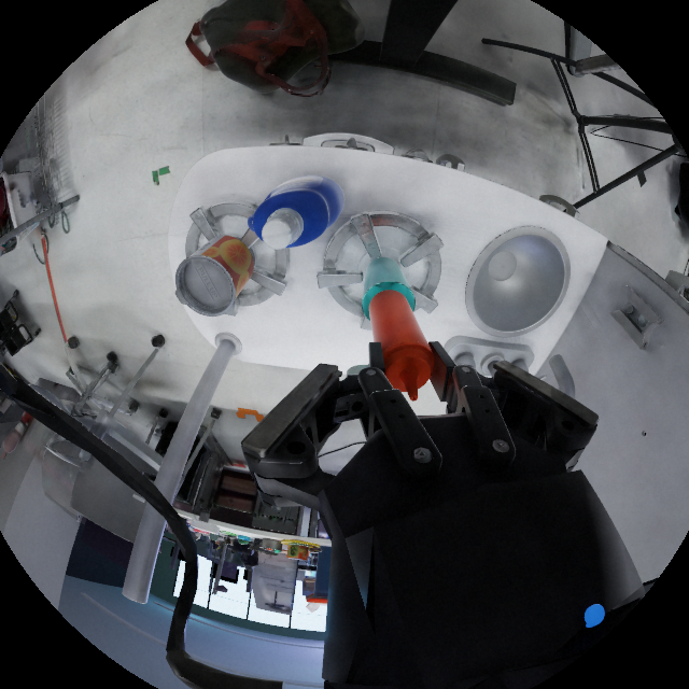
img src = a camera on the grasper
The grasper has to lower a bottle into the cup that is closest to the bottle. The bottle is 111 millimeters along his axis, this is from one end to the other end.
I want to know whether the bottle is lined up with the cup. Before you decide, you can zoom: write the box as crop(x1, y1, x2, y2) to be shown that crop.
crop(270, 220, 470, 420)
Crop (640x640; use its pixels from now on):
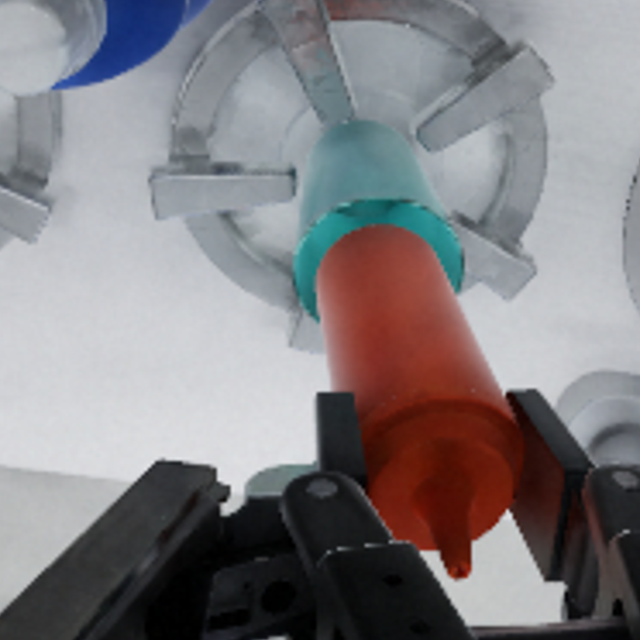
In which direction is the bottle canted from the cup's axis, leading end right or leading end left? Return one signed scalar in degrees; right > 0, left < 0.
-4
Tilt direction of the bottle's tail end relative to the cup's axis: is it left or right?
Right
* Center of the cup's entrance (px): [378, 273]
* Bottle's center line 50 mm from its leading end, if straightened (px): [397, 405]
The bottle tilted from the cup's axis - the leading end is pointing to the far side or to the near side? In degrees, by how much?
Far side, 8 degrees
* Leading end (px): [379, 283]
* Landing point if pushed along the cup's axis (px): [377, 274]
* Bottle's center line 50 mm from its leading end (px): [409, 378]
